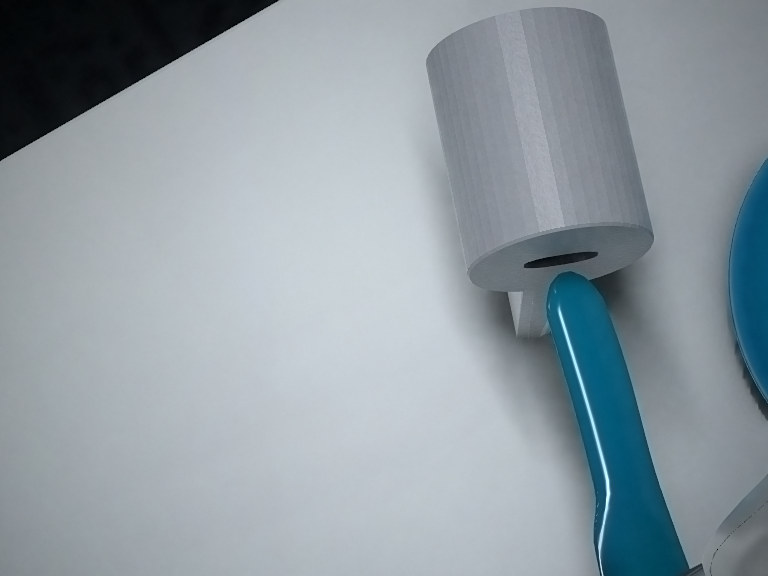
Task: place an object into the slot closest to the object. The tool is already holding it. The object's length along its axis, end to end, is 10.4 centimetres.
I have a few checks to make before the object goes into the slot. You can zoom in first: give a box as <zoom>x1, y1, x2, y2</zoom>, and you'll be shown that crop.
<zoom>400, 220, 680, 500</zoom>
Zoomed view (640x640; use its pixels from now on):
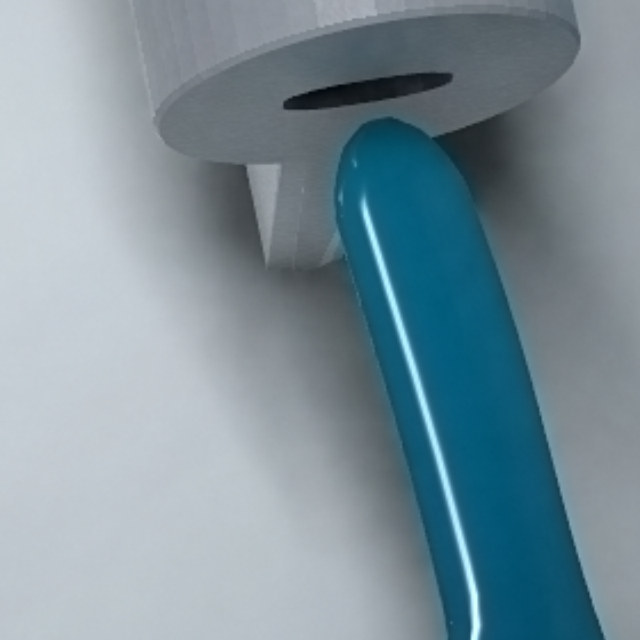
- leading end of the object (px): (378, 123)
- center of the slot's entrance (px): (368, 91)
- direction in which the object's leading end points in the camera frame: [-0.23, -0.89, 0.39]
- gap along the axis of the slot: 3.0 mm
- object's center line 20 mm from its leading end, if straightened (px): (424, 346)
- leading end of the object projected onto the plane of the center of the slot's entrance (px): (370, 89)
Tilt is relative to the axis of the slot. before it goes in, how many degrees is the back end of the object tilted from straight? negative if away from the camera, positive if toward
+5.4°
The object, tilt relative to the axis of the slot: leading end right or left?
left
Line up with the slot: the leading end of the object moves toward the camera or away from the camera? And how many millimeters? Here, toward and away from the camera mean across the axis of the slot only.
0.3 mm away
